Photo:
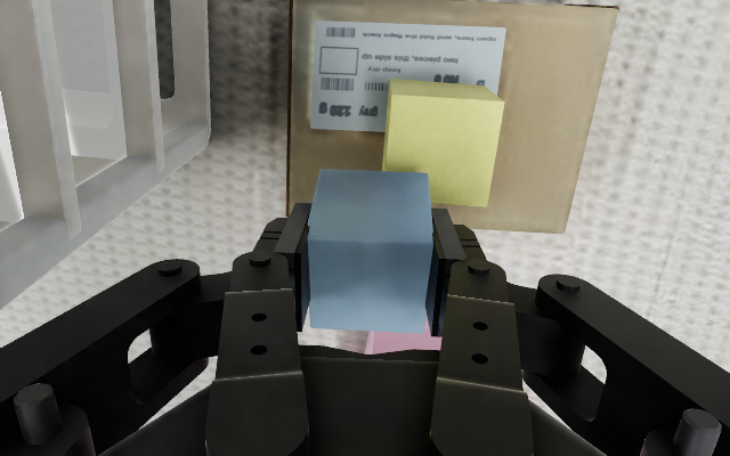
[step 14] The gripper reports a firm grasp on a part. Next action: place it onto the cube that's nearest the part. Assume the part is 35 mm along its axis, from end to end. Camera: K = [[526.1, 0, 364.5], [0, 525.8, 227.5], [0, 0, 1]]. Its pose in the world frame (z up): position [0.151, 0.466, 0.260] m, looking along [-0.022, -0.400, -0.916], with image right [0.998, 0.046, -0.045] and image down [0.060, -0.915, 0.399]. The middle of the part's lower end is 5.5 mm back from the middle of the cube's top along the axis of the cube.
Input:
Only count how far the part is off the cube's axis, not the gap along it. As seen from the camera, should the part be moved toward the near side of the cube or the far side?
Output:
near
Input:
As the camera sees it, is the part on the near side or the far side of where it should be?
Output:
the far side
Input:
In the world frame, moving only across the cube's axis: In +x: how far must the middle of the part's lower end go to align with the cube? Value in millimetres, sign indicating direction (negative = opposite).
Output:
20.6
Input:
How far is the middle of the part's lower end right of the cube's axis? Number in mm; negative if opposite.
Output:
-23.7
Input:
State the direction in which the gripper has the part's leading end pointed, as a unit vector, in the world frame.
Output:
[0.00, 0.23, -0.97]
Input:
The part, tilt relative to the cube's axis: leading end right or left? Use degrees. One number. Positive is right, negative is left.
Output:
2
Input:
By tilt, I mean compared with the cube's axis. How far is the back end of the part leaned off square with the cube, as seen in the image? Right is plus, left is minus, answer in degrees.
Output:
-2°
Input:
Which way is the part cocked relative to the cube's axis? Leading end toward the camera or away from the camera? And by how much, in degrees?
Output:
13° toward
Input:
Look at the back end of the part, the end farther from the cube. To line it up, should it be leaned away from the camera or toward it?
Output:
Toward it
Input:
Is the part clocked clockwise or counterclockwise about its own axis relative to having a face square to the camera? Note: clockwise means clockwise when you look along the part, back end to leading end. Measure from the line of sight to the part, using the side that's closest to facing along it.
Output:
Counterclockwise
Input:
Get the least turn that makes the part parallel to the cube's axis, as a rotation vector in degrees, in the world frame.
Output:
[-13, 0, 0]
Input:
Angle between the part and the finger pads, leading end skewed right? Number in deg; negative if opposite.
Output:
2
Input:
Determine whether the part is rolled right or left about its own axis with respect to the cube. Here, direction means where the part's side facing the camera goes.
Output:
Left
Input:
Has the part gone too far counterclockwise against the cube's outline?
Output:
Yes
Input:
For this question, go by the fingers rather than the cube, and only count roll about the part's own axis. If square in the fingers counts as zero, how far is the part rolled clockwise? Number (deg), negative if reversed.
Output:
-1
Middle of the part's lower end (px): (372,214)
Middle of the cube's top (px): (441,152)
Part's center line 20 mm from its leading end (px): (370,253)
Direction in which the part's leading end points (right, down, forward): [0.05, -0.60, 0.80]
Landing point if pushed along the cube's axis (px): (373,208)
